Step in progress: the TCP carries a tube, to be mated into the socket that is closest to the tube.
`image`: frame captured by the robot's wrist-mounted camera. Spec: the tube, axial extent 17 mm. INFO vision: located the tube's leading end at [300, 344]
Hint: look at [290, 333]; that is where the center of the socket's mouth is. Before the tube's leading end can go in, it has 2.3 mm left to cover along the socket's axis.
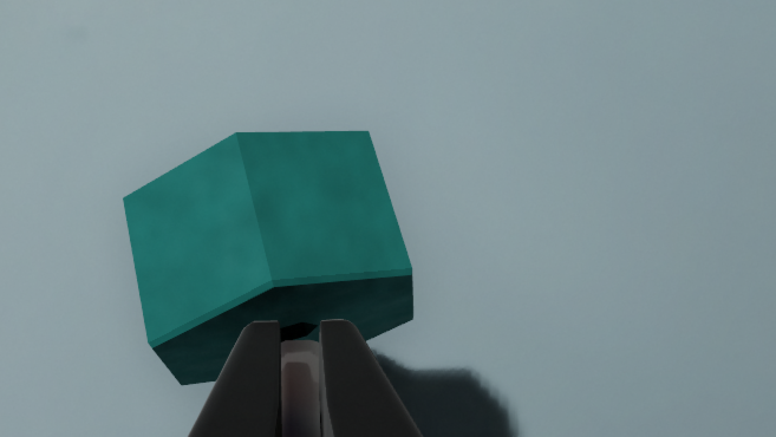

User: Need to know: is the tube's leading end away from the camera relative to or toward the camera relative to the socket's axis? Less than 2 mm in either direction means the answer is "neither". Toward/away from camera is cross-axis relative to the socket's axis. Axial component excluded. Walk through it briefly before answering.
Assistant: Leading end at [300, 344], socket at [290, 333]
Gap along the axis ≈ 2.3 mm
Pushed straight in, it lands at [294, 322]
Its miss has a component of 9.3 px toward the camera
Scale that way ≈ 2.9 px/mm
Offset = 9.3 / 2.9 = 3.2 mm
So: toward

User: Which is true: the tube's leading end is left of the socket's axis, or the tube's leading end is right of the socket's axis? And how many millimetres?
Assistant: right, 0.6 mm

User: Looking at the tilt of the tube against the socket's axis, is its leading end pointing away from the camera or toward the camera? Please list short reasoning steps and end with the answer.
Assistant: If it were straight, the tube would be seen about 74° from end-on
It's seen about 79° from end-on
Its back end leans 79 - 74 = 5° away from the camera, so its leading end points toward the camera
So: toward

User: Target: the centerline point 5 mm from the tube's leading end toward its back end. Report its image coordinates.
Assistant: [300, 396]

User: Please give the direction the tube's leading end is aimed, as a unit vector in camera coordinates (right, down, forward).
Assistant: [-0.01, -0.88, 0.47]

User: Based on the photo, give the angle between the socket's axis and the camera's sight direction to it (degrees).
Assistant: 73 degrees

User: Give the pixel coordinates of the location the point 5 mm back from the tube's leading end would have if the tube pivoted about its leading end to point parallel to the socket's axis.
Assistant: [312, 393]

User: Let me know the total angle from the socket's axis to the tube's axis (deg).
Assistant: 15 degrees

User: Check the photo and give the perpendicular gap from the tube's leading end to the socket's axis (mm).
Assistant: 3.3 mm
